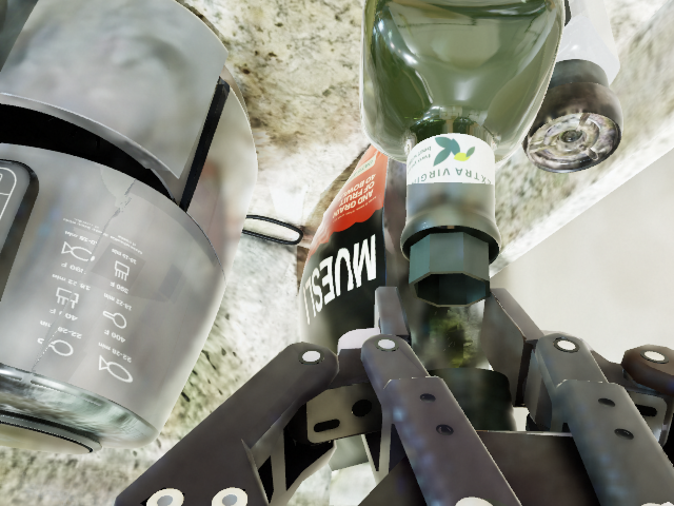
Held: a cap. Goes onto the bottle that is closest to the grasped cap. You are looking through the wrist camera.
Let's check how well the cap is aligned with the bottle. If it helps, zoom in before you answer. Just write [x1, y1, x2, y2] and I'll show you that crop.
[350, 220, 560, 430]
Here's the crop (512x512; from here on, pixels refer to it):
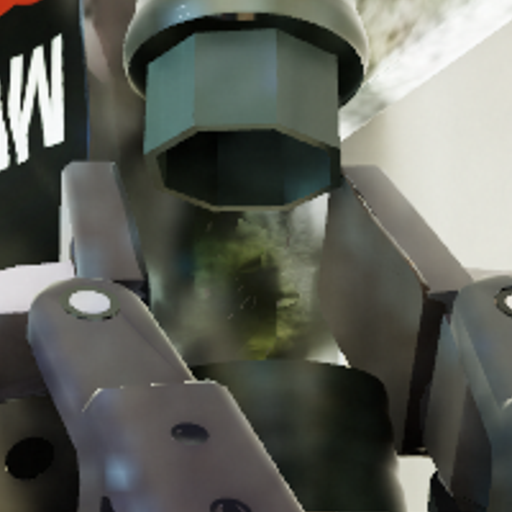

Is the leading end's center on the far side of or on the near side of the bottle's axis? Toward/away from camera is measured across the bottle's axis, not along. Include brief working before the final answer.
Leading end at (251, 400), bottle at (243, 170)
Gap along the axis ≈ 28.4 mm
Pushed straight on, it lands at (250, 184)
Its miss has a component of 14.6 px to the far side
Scale that way ≈ 3.52 px/mm
Offset = 14.6 / 3.52 = 4.1 mm
Final answer: far side

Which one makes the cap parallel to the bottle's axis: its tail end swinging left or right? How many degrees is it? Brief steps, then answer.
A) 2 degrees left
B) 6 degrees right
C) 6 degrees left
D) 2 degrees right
Leading end at (251, 400)
10 mm back along its center line: (260, 486)
If it were straight, that would be at (251, 486)
The difference has a component of 9.3 px right
At about 8.95 px/mm, that's 9.3 / 8.95 = 1.0 mm
Its tail end leans asin(1.0 / 10) = 6° that way, so its leading end points left
Final answer: C

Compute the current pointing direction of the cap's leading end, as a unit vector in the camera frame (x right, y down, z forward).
[0.01, -0.86, 0.51]

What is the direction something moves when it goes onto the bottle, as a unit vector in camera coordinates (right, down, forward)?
[0.11, -0.86, 0.51]
